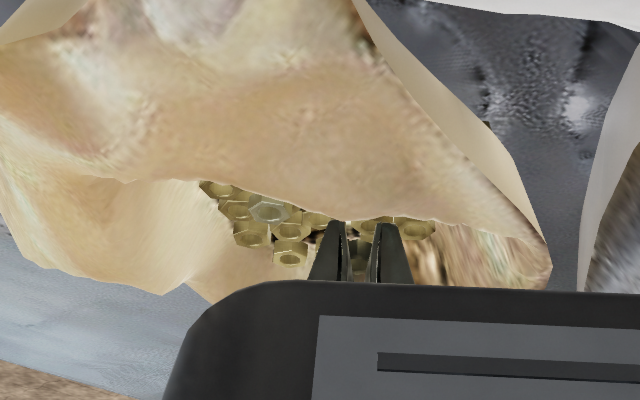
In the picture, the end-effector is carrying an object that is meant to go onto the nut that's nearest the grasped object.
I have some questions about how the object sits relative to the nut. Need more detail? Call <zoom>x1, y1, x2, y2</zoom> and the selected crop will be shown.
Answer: <zoom>280, 150, 470, 340</zoom>
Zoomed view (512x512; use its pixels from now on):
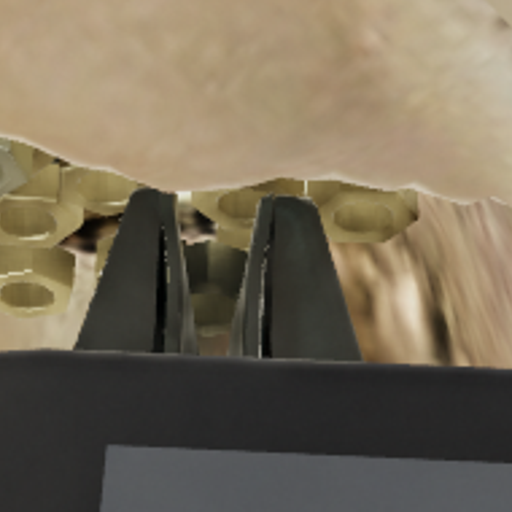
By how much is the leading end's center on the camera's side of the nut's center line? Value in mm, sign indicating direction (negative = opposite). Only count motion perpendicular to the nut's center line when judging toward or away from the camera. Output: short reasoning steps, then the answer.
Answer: Leading end at (208, 267), nut at (107, 189)
Gap along the axis ≈ 8.6 mm
Pushed straight on, it lands at (210, 172)
Its miss has a component of 21.0 px nearer to the camera
Scale that way ≈ 6.74 px/mm
Offset = 21.0 / 6.74 = 3.1 mm
Answer: +3.1
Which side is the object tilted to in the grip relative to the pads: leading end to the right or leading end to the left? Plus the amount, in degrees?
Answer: 0°
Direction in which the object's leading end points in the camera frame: [0.05, -0.83, 0.55]
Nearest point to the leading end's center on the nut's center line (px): (102, 282)
